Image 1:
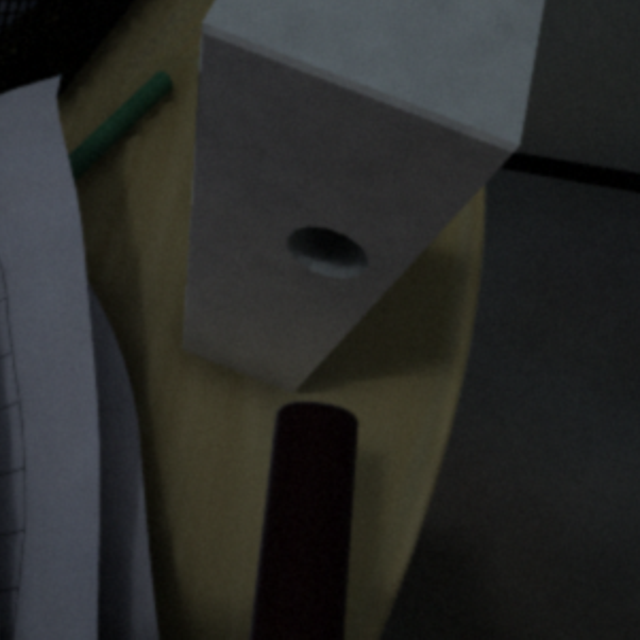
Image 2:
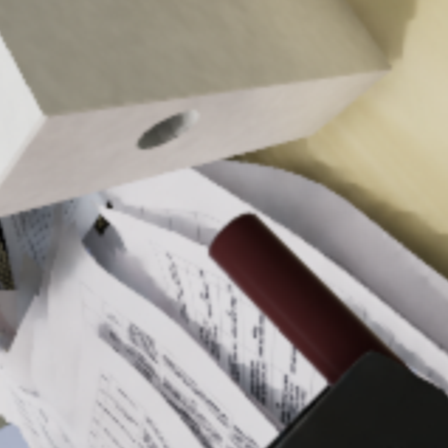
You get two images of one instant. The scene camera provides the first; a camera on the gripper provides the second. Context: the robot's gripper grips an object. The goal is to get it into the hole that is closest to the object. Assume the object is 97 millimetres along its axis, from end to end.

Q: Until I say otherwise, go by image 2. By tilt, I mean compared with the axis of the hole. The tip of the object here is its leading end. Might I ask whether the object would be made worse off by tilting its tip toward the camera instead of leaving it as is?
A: No

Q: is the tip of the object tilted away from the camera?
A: yes

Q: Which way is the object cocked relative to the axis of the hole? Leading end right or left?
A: left

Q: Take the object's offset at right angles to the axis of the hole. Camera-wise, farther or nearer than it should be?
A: Nearer

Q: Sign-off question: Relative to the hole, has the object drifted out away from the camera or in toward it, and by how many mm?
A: In toward the camera, 6.9 mm
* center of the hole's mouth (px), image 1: (327, 254)
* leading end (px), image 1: (318, 405)
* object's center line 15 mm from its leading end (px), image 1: (306, 534)
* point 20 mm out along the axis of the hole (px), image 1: (286, 372)
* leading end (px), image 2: (226, 229)
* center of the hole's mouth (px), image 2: (168, 130)
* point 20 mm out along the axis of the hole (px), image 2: (218, 215)
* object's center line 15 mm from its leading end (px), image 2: (285, 289)
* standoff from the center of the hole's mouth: 0.0241 m
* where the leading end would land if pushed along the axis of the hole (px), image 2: (162, 120)
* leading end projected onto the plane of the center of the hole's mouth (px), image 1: (365, 250)

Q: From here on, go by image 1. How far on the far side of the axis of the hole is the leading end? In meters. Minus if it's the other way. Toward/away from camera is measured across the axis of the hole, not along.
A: -0.0044

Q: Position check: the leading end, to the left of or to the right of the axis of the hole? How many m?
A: 0.0053 m right

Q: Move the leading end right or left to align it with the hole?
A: left
